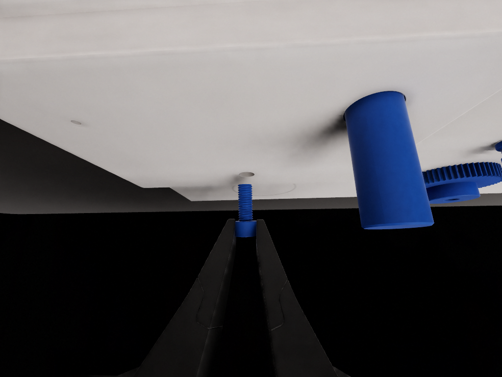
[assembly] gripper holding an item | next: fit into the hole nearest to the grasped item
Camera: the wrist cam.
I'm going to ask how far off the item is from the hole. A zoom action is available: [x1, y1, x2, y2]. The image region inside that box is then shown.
[200, 160, 300, 260]
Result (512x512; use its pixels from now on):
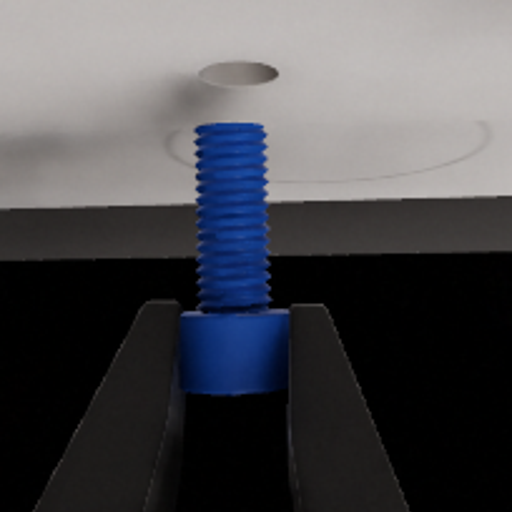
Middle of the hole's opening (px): (238, 75)
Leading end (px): (230, 127)
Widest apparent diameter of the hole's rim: 78 px
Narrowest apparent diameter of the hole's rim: 25 px
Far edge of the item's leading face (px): (230, 131)
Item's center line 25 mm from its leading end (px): (235, 356)
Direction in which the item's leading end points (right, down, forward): [-0.02, -0.99, 0.10]
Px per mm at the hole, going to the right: 8.7
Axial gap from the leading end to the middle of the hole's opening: 7 mm
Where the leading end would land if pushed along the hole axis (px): (230, 67)
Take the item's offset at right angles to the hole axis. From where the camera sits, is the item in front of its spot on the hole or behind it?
in front
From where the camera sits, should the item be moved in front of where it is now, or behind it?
behind
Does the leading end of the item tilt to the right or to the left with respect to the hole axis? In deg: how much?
Left, 1°
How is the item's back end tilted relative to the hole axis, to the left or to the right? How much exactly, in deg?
Right, 1°
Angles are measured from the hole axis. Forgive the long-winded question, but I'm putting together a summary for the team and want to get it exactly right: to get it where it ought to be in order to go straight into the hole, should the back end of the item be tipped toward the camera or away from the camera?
Toward
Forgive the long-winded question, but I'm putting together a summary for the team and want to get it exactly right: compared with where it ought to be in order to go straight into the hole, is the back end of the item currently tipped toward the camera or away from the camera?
Away
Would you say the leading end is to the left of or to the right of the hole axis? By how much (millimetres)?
Left, 1 mm
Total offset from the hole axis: 3 mm
